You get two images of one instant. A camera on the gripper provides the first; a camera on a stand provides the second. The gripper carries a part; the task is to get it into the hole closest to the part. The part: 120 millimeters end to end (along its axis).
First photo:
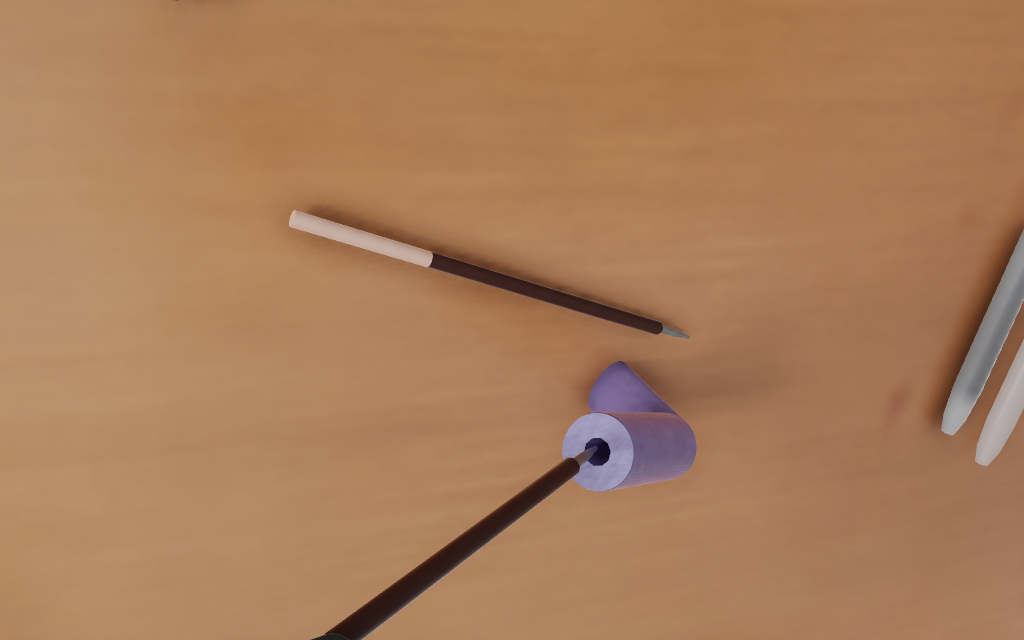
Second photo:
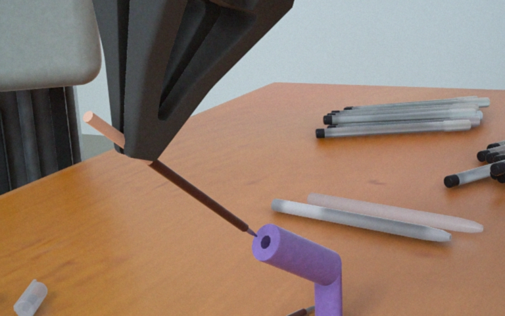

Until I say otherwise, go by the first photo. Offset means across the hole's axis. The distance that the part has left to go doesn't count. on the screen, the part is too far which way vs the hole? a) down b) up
b
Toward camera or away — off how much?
2 mm toward the camera.
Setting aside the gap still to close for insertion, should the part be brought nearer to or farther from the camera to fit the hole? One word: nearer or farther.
farther
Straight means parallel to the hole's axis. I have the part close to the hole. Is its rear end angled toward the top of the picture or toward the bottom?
Bottom
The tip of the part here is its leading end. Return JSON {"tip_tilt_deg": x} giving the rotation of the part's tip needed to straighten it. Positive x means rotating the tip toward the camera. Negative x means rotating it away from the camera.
{"tip_tilt_deg": -5}
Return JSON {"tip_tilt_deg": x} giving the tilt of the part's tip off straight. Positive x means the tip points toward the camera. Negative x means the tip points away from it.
{"tip_tilt_deg": 5}
